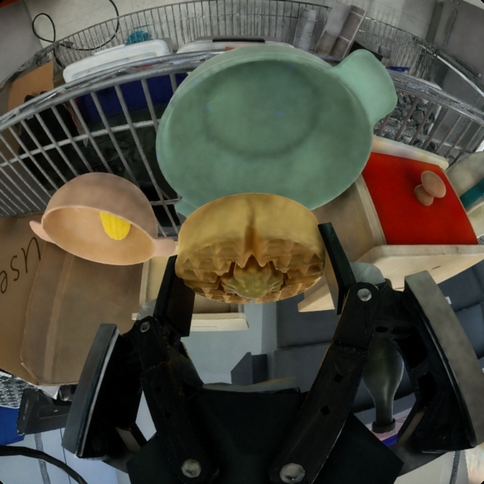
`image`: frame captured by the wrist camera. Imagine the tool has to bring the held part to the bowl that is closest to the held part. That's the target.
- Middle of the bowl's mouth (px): (267, 161)
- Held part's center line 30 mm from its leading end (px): (252, 294)
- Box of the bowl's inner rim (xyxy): [160, 60, 368, 218]
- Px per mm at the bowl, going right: 1.9
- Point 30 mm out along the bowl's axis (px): (274, 206)
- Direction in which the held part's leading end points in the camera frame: [-0.02, -0.81, 0.58]
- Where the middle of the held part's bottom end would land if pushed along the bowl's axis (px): (246, 186)
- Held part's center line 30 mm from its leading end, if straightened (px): (253, 298)
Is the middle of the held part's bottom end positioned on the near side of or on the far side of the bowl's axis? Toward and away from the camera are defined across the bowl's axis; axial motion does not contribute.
Far side
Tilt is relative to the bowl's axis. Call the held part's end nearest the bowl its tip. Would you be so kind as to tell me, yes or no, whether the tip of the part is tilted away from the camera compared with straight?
Yes
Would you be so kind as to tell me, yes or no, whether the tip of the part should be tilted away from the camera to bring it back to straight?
No
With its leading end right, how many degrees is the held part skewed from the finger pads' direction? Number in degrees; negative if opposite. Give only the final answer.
+2
